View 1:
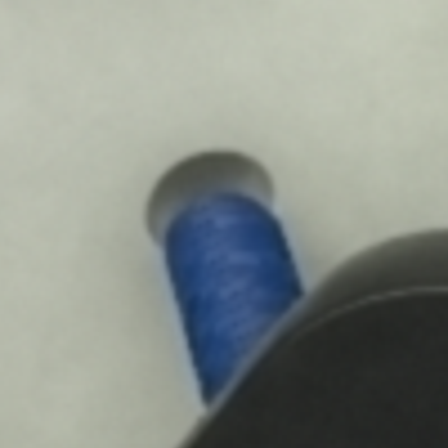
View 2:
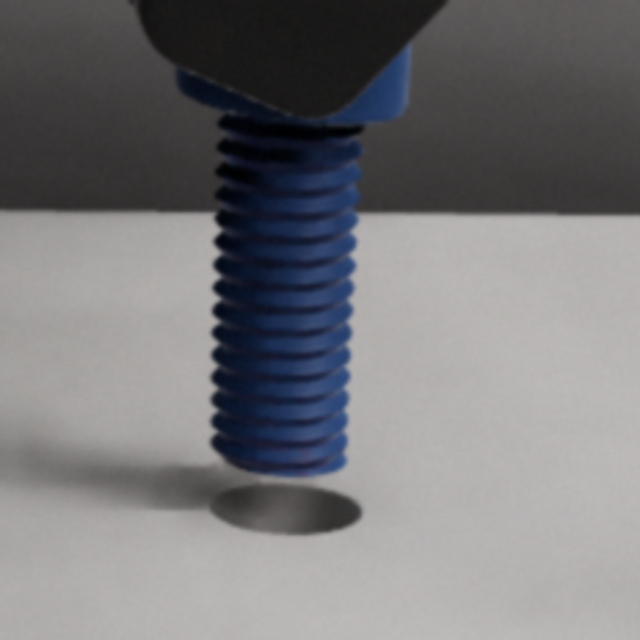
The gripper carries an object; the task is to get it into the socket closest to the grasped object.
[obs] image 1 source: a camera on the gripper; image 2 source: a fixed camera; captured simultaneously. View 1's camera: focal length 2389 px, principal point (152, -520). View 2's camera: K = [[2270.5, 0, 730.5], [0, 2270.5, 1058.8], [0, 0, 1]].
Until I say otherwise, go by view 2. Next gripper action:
It's lined up and straight, so push it straight in.
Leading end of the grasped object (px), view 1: (222, 241)
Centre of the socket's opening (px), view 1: (211, 208)
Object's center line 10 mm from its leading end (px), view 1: (254, 337)
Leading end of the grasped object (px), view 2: (279, 456)
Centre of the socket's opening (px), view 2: (285, 507)
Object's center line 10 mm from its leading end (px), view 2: (283, 289)
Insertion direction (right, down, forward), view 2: [-0.10, 0.84, 0.53]
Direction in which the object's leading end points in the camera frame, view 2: [-0.13, 0.84, 0.52]
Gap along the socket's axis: 3.0 mm
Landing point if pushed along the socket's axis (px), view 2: (279, 505)
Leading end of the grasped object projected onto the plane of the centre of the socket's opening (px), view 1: (212, 214)
